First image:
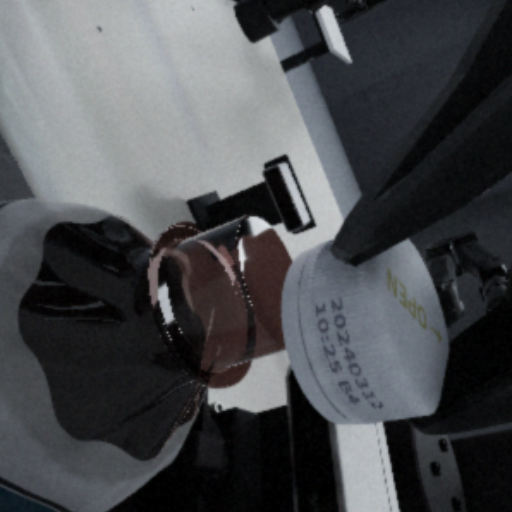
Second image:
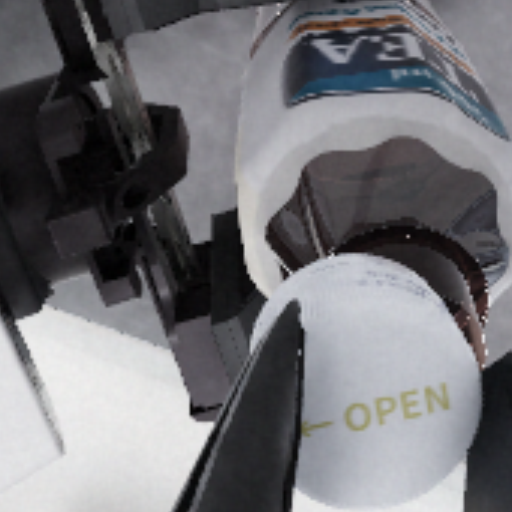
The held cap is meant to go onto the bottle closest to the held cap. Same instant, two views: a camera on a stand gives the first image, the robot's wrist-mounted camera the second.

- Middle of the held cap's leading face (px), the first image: (334, 332)
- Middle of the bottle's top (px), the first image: (275, 279)
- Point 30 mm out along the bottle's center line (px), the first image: (441, 221)
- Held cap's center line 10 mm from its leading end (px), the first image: (386, 320)
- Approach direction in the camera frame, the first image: [-0.91, 0.33, 0.27]
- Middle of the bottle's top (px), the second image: (408, 357)
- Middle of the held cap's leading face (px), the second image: (351, 350)
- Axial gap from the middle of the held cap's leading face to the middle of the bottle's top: 7.0 mm
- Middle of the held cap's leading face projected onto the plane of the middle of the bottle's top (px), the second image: (347, 320)
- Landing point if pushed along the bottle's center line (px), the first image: (298, 343)

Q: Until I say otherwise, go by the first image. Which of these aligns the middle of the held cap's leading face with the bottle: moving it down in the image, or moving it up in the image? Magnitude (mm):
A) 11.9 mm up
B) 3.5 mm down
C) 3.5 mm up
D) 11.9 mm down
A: A

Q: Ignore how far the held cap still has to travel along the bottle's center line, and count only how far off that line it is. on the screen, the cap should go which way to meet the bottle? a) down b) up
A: b

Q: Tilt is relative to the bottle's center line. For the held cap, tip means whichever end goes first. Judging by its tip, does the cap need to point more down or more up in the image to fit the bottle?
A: down

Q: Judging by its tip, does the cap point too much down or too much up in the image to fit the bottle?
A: up

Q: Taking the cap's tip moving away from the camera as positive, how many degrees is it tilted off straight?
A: 12°

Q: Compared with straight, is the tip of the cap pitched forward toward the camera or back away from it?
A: The tip is pitched back away from the camera.

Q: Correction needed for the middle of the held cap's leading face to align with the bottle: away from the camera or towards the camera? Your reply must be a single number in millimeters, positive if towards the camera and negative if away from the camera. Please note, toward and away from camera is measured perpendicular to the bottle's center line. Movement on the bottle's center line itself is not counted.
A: 1.1

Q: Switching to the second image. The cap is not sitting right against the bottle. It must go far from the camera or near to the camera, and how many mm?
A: Far from the camera, by 8.3 mm.
